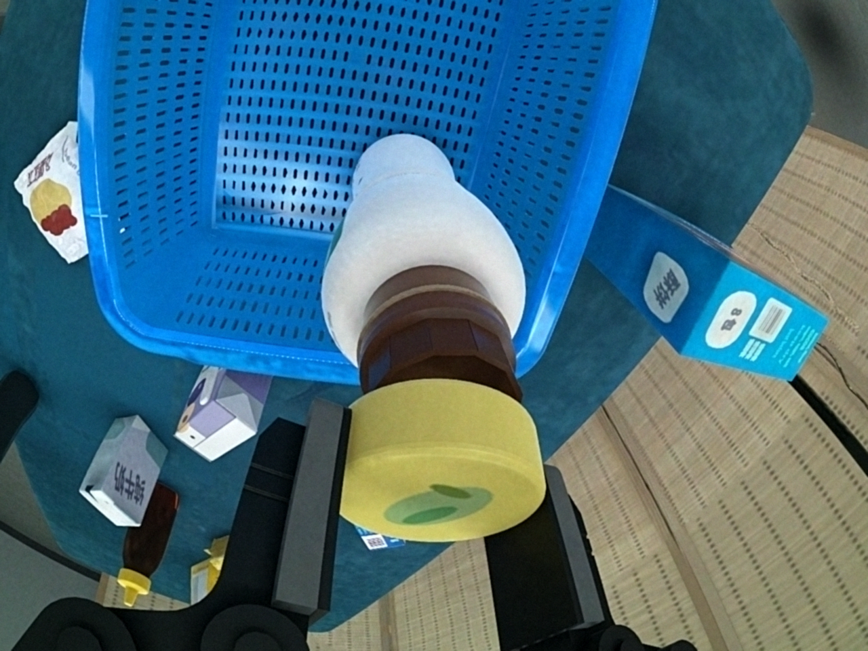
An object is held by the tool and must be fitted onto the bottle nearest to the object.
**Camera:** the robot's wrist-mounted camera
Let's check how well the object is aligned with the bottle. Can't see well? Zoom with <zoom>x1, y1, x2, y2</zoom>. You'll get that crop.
<zoom>260, 250, 620, 610</zoom>
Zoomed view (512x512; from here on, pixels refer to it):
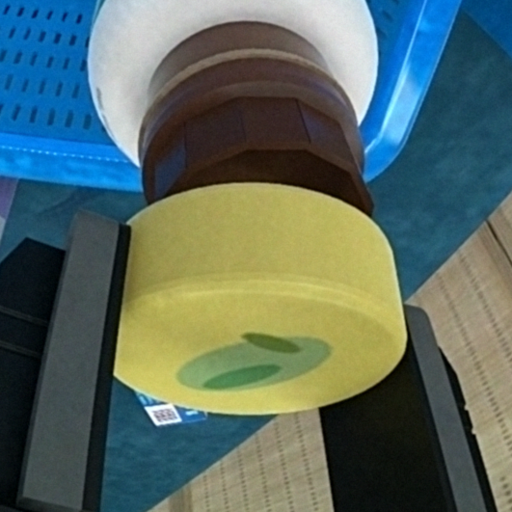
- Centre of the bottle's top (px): (265, 229)
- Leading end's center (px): (250, 272)
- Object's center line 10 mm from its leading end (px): (250, 334)
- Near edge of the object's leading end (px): (229, 177)
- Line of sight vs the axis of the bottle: 46°
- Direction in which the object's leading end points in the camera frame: [0.00, -0.65, 0.76]
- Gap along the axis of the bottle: 8.3 mm
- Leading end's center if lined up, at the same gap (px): (272, 270)
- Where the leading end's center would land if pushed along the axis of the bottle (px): (244, 231)
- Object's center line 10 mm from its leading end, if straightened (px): (259, 328)
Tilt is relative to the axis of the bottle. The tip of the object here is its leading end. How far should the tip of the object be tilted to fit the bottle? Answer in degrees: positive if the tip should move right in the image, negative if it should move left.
-7°
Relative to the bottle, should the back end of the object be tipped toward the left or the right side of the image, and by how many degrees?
Toward the right side, 7 degrees
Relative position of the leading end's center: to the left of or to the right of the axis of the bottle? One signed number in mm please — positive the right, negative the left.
-3.1
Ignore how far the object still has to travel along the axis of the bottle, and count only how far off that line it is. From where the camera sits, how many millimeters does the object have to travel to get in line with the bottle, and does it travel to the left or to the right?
3.1 mm, to the right
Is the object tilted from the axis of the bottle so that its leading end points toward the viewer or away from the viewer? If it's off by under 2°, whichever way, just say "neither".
Toward
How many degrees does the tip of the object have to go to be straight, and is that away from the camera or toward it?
6°, away from the camera
